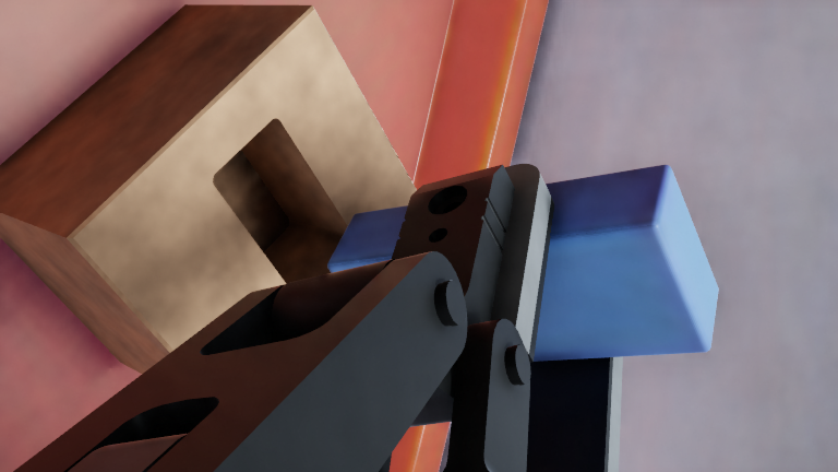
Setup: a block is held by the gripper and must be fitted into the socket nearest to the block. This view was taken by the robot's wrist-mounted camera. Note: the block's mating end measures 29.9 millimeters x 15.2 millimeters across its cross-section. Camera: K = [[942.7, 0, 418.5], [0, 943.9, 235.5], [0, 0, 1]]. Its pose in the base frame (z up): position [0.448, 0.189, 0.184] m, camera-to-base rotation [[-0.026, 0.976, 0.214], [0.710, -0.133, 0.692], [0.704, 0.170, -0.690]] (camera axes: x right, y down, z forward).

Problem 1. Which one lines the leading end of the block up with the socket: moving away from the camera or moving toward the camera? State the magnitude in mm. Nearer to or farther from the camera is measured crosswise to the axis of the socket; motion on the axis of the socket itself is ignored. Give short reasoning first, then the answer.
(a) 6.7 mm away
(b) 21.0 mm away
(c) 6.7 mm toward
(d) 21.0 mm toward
Leading end at (375, 292), socket at (288, 212)
Gap along the axis ≈ 5.9 mm
Pushed straight in, it lands at (355, 286)
Its miss has a component of 84.6 px away from the camera
Scale that way ≈ 4.02 px/mm
Offset = 84.6 / 4.02 = 21.0 mm
=> d
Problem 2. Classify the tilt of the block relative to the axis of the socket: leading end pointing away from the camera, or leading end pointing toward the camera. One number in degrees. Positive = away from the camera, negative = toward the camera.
-10
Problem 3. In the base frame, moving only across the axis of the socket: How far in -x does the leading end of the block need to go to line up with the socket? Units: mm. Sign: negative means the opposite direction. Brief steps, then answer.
Move down in the image ≈ -10.0 mm, along [0.94, -0.35, 0.00]
Move away from the camera ≈ -21.1 mm, along [0.35, 0.94, 0.00]
x: -10.0 × 0.94 + -21.1 × 0.35 = -16.8 mm
=> 16.8
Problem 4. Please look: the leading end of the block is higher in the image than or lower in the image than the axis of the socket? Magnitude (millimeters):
Lower, 10.0 mm
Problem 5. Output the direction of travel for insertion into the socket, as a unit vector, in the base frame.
[0.00, 0.00, -1.00]
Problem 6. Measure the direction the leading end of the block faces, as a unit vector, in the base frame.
[0.26, -0.27, -0.93]
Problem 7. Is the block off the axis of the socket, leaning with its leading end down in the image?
Yes
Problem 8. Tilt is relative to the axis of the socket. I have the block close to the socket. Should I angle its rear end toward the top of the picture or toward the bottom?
Bottom
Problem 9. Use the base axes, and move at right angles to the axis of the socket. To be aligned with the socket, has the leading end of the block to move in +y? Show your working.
Move down in the image ≈ -10.0 mm, along [0.94, -0.35, 0.00]
Move away from the camera ≈ -21.1 mm, along [0.35, 0.94, 0.00]
y: -10.0 × -0.35 + -21.1 × 0.94 = -16.3 mm
=> No
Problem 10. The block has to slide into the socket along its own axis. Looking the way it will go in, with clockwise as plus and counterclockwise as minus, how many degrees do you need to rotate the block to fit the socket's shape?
-2°
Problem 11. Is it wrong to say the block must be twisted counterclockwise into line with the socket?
No
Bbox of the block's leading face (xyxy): [323, 210, 420, 372]
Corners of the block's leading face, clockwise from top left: (351, 210), (420, 315), (398, 372), (323, 266)
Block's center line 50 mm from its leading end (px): (625, 261)
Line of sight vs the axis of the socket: 38 degrees
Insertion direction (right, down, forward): [-0.70, -0.17, 0.69]
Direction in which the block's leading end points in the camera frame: [-0.85, 0.14, 0.51]
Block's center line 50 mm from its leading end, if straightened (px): (591, 361)
